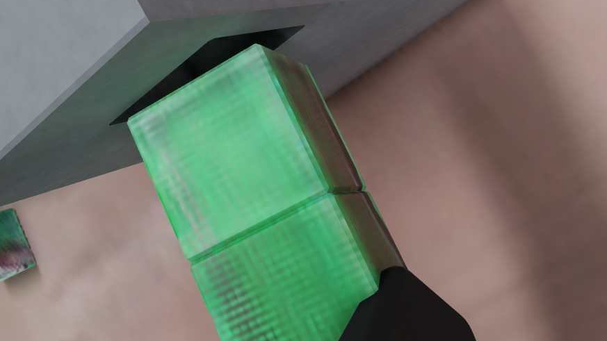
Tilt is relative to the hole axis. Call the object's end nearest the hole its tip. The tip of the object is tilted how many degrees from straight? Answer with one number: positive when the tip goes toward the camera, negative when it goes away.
-4°
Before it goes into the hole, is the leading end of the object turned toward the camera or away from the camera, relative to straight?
away
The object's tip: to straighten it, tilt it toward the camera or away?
Toward, by 4°.
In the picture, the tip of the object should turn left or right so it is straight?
left
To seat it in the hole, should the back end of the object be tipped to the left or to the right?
right
